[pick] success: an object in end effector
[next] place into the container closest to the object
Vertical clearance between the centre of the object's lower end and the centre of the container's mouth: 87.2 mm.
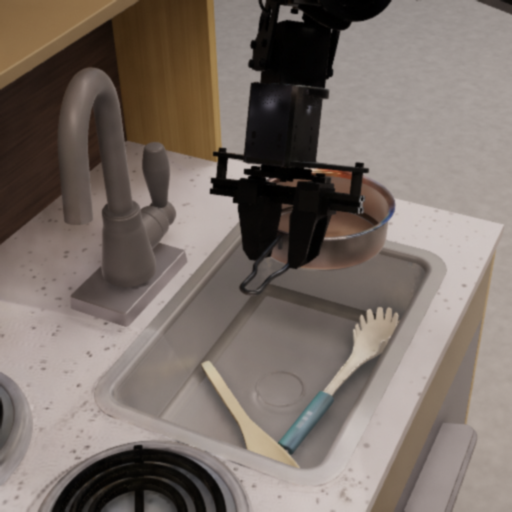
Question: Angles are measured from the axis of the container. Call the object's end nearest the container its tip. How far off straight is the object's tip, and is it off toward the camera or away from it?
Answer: 4.9°, toward the camera
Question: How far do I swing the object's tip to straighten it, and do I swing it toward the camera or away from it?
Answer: 4.9°, away from the camera
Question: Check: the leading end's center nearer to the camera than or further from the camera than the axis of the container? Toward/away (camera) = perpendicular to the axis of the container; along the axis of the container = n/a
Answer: nearer
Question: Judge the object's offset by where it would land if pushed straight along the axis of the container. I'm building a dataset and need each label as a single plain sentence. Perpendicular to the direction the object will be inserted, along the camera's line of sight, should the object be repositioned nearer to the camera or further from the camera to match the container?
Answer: It should be repositioned further from the camera.
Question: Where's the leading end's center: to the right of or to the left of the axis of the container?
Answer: right
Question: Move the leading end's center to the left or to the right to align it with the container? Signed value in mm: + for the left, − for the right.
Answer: 27.2
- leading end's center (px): [320, 238]
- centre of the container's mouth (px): [282, 323]
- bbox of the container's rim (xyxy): [102, 215, 434, 476]
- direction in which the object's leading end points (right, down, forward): [0.01, 0.85, 0.53]
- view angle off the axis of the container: 48.7 deg
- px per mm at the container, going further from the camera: 0.9
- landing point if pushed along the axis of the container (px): [318, 333]
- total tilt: 4.9 deg
